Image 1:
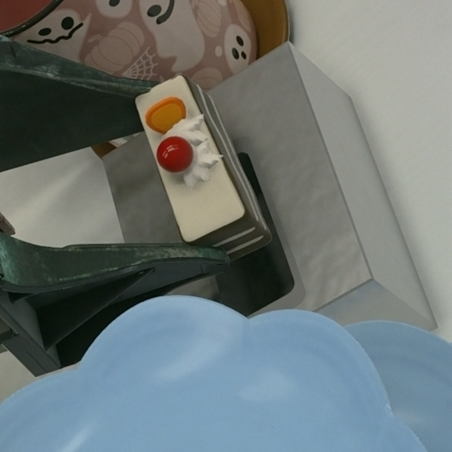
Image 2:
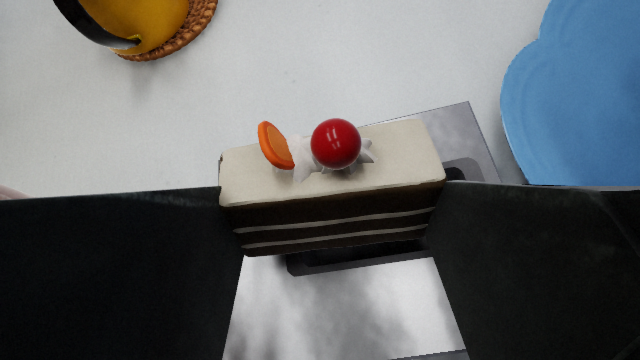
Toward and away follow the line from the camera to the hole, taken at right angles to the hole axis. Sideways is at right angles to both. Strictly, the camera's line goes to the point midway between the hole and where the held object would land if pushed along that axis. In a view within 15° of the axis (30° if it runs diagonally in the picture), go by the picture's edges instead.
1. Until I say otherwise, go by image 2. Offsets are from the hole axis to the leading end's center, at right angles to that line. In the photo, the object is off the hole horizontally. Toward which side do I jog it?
The right side
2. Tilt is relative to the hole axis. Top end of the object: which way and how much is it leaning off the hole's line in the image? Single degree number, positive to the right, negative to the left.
12°
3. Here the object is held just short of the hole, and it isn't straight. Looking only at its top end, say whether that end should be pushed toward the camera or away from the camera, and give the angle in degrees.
Toward the camera, 9°
